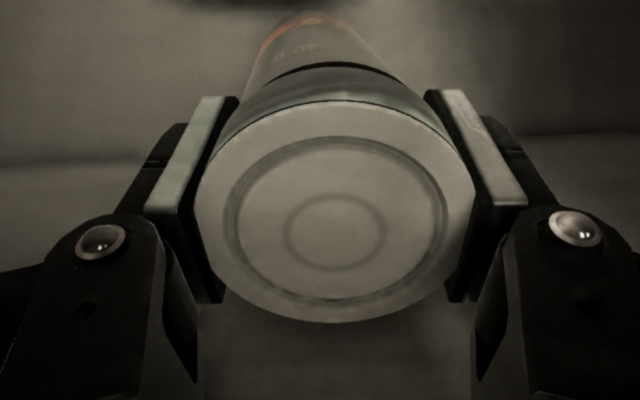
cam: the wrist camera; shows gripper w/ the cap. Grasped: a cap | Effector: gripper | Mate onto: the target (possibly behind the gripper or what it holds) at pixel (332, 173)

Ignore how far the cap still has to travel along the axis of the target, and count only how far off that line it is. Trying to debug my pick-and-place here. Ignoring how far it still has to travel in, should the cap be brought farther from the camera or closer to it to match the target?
Farther
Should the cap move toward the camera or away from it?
away
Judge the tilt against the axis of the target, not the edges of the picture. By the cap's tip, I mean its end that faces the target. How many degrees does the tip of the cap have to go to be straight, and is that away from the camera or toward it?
5°, away from the camera
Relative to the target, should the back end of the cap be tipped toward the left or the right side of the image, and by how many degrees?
Toward the right side, 4 degrees
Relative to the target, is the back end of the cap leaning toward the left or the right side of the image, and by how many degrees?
Toward the left side, 4 degrees
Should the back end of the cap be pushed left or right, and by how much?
Right, 4°
